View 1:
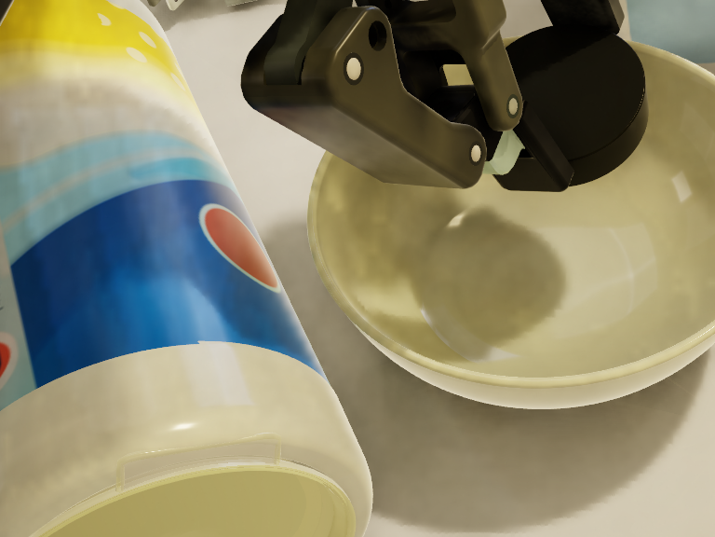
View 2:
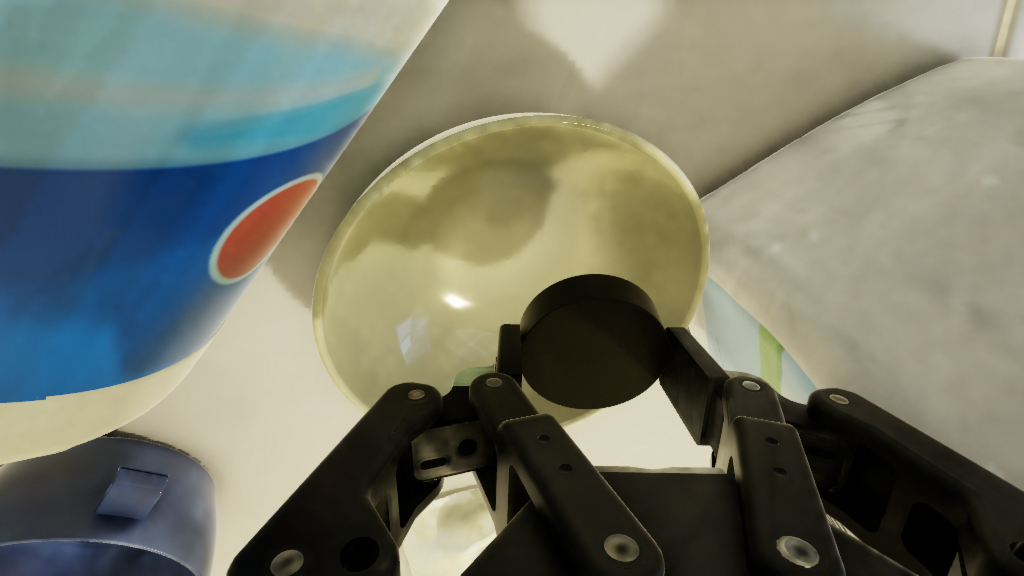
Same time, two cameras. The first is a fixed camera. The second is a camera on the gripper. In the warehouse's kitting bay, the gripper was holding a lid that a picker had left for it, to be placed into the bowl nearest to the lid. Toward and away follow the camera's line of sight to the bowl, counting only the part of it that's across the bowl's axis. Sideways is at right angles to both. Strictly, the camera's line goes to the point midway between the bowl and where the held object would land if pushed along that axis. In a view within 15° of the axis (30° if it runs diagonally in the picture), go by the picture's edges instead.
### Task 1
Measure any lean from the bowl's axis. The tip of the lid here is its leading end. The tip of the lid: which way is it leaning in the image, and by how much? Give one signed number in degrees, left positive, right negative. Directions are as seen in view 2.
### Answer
-12°
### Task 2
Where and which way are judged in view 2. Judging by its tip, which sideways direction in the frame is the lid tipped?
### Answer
Right
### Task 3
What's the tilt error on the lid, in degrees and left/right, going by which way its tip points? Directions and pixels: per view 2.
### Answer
12° right
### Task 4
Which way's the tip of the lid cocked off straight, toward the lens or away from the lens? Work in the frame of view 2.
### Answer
Away
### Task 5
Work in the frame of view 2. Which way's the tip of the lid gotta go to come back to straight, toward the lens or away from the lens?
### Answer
Toward
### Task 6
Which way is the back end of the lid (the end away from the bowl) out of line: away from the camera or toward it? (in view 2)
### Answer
Toward it
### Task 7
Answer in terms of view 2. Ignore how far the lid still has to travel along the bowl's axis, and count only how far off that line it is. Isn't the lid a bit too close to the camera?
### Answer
No
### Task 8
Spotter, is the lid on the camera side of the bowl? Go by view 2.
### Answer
No
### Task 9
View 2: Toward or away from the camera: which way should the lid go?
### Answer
Toward the camera
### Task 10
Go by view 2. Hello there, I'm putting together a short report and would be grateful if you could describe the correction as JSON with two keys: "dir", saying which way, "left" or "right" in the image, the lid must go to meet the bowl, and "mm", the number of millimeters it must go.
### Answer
{"dir": "left", "mm": 18}
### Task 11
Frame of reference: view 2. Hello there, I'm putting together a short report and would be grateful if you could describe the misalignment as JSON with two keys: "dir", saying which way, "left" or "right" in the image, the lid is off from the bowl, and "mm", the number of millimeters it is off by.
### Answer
{"dir": "right", "mm": 18}
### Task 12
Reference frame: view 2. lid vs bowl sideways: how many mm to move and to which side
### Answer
18 mm, left
